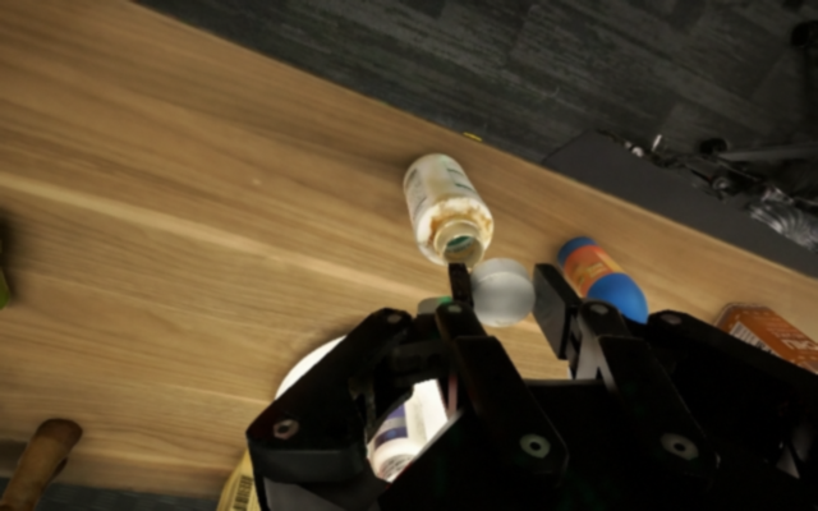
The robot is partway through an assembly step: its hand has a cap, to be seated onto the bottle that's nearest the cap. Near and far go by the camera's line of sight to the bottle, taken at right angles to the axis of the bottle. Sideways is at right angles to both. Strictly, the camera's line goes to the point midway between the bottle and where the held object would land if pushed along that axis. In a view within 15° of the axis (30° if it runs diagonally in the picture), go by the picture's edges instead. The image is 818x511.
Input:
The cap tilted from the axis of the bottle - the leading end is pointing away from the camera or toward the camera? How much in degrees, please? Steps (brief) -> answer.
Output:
If it were straight, the cap would be seen about 40° from end-on
It's seen about 35° from end-on
Its tail end leans 40 - 35 = 5° toward the camera, so its leading end points away from the camera
=> 5° away
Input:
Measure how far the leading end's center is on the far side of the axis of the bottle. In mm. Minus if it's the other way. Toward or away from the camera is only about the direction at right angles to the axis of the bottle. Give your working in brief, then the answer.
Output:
Leading end at (497, 285), bottle at (463, 253)
Gap along the axis ≈ 33.2 mm
Pushed straight on, it lands at (478, 245)
Its miss has a component of 1.1 px toward the camera
Scale that way ≈ 1.72 px/mm
Offset = 1.1 / 1.72 = 0.6 mm
=> -0.6
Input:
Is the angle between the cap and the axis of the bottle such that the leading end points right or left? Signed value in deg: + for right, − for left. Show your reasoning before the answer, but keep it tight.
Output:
Leading end at (497, 285)
10 mm back along its center line: (501, 299)
If it were straight, that would be at (504, 300)
The difference has a component of 2.0 px left
At about 2.58 px/mm, that's 2.0 / 2.58 = 0.8 mm
Its tail end leans asin(0.8 / 10) = 5° that way, so its leading end points right
=> +5
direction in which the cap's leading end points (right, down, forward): [0.01, -0.49, 0.87]
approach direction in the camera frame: [-0.10, -0.52, 0.85]
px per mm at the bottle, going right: 2.1
